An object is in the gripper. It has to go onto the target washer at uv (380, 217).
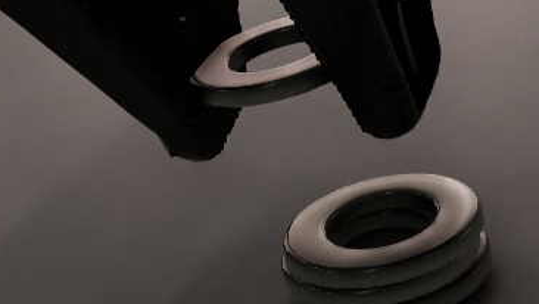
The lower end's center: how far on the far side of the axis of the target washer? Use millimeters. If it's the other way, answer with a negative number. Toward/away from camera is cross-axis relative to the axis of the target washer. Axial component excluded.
12.1

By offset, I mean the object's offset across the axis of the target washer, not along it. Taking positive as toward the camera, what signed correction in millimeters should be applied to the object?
+12.1 mm

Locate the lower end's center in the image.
(284, 64)

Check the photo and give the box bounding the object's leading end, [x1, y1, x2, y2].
[192, 24, 377, 108]

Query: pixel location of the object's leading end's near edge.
(291, 98)

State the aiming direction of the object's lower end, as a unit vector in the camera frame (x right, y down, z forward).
[0.28, 0.90, 0.34]

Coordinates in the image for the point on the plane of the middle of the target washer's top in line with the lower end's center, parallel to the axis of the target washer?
(313, 180)
